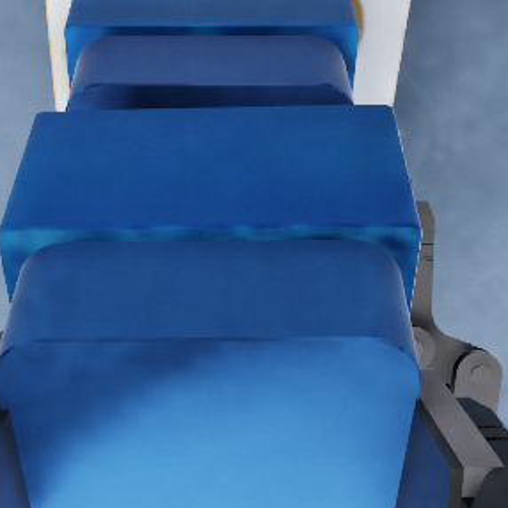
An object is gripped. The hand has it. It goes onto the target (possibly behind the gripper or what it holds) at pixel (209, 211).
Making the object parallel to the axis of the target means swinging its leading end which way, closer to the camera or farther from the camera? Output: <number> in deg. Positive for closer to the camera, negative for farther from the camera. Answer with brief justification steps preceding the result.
If it were straight, the object would be seen about 36° from end-on
It's seen about 36° from end-on
Its back end leans 36 - 36 = 0°
=> 0
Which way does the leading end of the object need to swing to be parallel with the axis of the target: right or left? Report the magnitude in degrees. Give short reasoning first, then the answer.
Leading end at (216, 255)
50 mm back along its center line: (211, 440)
If it were straight, that would be at (216, 439)
The difference has a component of 5.9 px left
At about 6.27 px/mm, that's 5.9 / 6.27 = 0.9 mm
Its back end leans asin(0.9 / 50) = 1° that way, so its leading end points right
=> left, 1°
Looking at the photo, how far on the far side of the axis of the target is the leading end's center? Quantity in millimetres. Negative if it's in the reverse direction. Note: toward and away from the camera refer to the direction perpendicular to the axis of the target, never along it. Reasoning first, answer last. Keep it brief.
Leading end at (216, 255), target at (209, 211)
Gap along the axis ≈ 20.7 mm
Pushed straight on, it lands at (216, 199)
Its miss has a component of 12.1 px closer to the camera
Scale that way ≈ 3.97 px/mm
Offset = 12.1 / 3.97 = 3.0 mm
=> -3.0
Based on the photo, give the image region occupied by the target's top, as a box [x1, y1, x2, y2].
[58, 82, 362, 317]
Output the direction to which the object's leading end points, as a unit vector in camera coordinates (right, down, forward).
[0.03, -0.67, 0.74]
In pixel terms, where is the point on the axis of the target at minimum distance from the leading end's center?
(209, 268)
